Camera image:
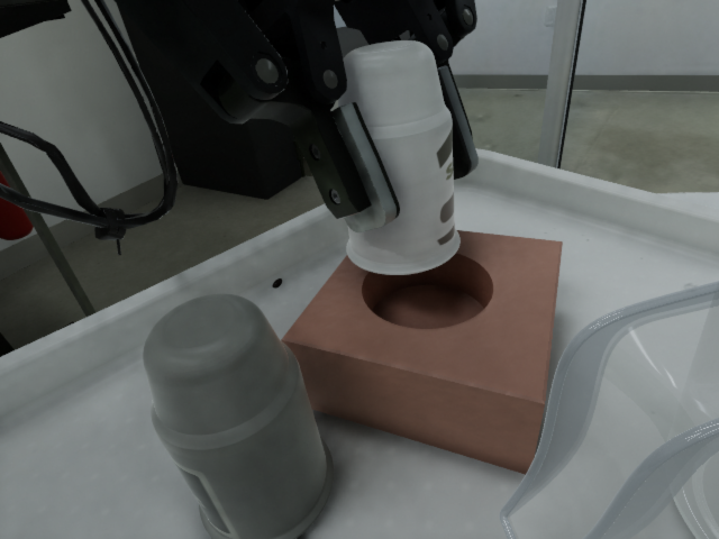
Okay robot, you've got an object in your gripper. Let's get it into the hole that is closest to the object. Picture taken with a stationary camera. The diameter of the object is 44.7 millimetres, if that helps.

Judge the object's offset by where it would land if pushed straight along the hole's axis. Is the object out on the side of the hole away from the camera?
Yes

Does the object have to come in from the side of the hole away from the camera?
Yes

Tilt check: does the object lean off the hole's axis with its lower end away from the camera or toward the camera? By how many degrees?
toward, 1 deg

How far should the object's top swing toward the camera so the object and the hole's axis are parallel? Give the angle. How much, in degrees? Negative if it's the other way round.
1
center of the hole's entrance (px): (425, 284)
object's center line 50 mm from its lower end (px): (391, 119)
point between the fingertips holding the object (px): (419, 200)
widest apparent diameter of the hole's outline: 131 px
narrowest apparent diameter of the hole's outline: 79 px
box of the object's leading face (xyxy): [348, 220, 459, 278]
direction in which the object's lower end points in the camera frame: [0.13, 0.83, 0.55]
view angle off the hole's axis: 53 deg
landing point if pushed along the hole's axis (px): (403, 264)
